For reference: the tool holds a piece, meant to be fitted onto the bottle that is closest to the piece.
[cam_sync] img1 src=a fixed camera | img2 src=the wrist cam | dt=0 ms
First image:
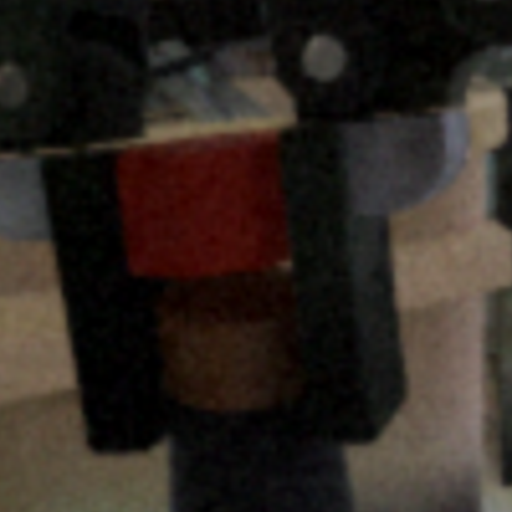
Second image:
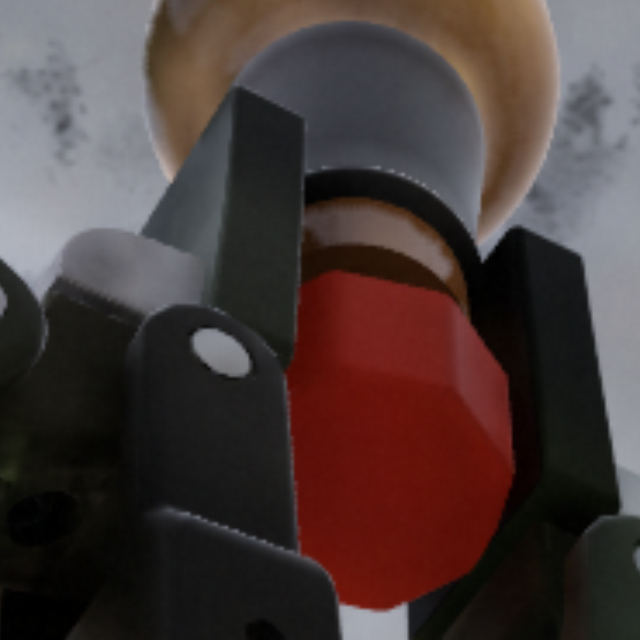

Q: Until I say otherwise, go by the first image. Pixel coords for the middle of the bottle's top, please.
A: [238, 293]
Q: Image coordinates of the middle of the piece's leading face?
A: [230, 255]
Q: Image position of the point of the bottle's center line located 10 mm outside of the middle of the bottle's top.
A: [229, 215]
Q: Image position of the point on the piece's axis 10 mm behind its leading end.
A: [217, 174]
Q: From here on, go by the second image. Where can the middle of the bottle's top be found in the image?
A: [354, 354]
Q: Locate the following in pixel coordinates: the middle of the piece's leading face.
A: [357, 396]
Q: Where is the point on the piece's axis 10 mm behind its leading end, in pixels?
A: [359, 468]
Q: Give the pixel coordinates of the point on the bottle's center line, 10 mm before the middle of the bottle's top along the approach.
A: [355, 406]
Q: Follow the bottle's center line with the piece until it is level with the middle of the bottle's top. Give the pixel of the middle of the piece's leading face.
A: [356, 373]
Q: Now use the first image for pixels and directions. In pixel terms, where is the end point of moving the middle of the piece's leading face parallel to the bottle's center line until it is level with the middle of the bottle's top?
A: [234, 288]
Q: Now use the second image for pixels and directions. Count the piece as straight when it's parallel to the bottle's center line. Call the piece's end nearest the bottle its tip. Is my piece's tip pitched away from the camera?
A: No.
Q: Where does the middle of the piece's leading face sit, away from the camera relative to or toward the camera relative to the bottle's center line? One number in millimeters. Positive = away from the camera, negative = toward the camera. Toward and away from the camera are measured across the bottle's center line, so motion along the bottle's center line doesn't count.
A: 1.8
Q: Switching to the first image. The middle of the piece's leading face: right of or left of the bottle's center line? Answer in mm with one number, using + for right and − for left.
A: -0.4
